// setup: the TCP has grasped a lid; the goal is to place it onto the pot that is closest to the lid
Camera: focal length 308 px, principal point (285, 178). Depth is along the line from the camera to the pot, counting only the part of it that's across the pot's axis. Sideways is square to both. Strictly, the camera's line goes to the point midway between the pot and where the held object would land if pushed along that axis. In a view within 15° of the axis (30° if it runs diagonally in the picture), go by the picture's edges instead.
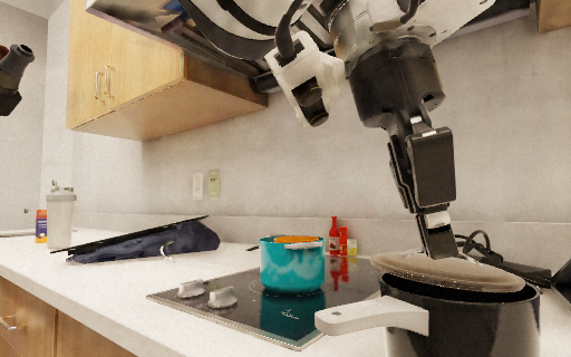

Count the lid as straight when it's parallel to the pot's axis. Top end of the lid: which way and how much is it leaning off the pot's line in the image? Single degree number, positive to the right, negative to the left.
5°
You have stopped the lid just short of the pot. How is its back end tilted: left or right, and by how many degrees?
Right, 5°
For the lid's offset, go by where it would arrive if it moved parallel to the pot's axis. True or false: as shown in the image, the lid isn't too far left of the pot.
False
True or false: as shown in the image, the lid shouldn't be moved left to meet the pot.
True
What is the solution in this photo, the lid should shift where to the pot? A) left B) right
B
